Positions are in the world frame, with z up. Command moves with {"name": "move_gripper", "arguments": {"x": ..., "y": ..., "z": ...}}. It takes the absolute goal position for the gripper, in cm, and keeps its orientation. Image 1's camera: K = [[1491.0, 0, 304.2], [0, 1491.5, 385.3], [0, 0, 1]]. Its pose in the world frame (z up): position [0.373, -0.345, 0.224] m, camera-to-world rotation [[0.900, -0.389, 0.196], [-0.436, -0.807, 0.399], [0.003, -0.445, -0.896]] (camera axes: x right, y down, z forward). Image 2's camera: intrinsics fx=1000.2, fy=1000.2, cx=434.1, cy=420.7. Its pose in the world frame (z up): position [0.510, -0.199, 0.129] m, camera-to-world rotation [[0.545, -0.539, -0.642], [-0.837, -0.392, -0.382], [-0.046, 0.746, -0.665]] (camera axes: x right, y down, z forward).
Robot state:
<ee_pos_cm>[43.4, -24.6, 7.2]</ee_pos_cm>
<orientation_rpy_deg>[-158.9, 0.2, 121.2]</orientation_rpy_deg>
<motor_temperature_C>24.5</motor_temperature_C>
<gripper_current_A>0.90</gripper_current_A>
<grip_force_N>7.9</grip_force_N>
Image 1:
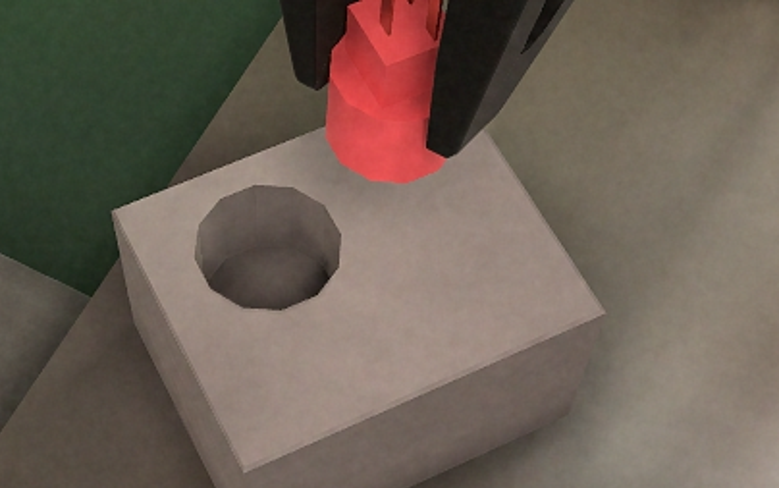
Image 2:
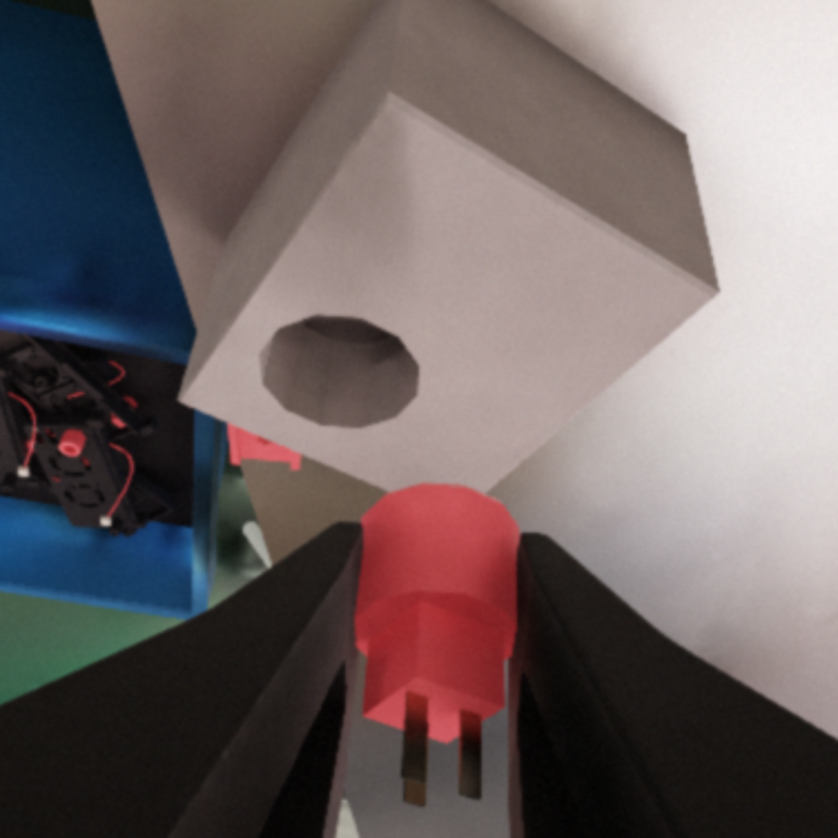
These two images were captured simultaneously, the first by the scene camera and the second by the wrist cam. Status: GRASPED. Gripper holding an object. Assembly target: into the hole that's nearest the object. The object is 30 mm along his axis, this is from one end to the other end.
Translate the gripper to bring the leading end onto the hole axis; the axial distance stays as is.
{"name": "move_gripper", "arguments": {"x": 42.0, "y": -23.8, "z": 7.2}}
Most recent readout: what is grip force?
7.9 N
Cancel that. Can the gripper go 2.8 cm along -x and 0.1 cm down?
{"name": "move_gripper", "arguments": {"x": 40.6, "y": -24.6, "z": 7.1}}
